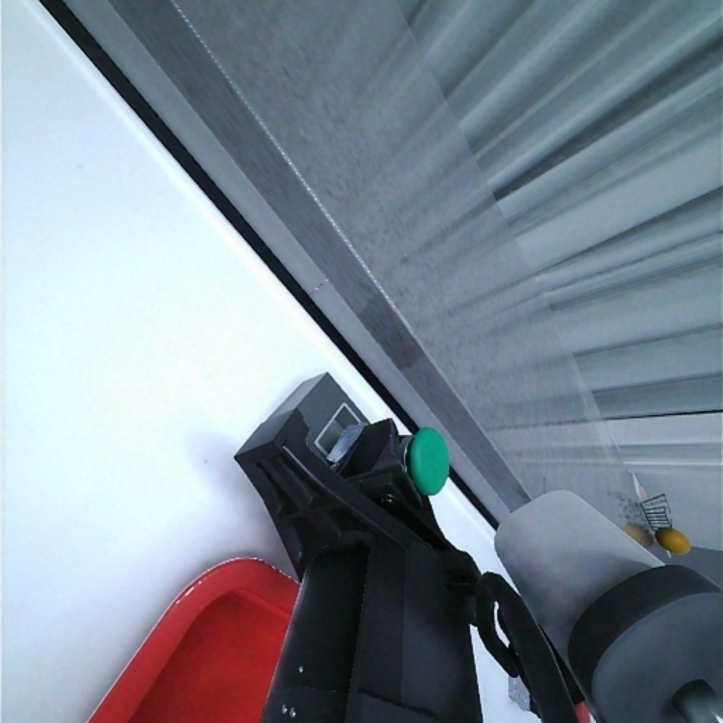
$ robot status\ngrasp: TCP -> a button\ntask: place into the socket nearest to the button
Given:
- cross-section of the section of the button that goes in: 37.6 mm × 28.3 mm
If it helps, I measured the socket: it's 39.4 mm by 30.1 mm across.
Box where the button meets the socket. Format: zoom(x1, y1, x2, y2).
zoom(310, 360, 500, 550)
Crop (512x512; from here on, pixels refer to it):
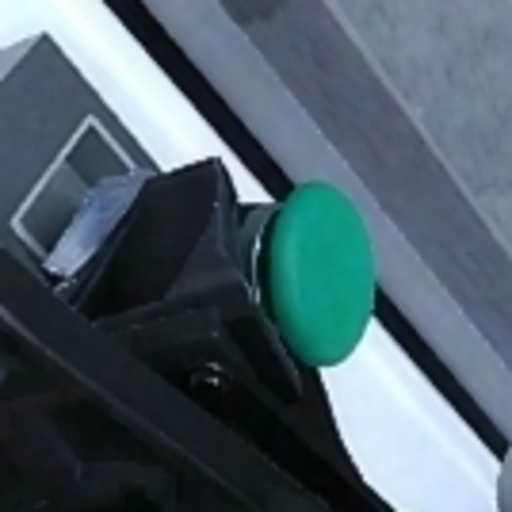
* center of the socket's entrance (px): (87, 203)
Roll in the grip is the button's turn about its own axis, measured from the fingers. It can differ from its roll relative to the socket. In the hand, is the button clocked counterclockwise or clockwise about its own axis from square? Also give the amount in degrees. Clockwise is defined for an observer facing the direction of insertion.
counterclockwise, 6°
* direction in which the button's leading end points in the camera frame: [-0.70, 0.19, 0.68]
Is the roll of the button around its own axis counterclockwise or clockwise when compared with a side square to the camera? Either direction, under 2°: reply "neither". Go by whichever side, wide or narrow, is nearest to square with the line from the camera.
clockwise
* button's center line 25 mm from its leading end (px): (166, 257)
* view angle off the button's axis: 42°
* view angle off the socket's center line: 37°
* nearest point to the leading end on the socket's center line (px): (106, 201)
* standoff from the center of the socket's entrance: 9.4 mm
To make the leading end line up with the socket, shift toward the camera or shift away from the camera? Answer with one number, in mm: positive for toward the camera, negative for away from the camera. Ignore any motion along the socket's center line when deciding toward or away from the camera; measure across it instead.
-2.7
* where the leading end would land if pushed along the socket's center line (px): (81, 252)
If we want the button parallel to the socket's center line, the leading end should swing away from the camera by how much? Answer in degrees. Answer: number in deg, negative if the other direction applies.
4
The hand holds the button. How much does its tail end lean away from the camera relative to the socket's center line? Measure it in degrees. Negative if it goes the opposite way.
4
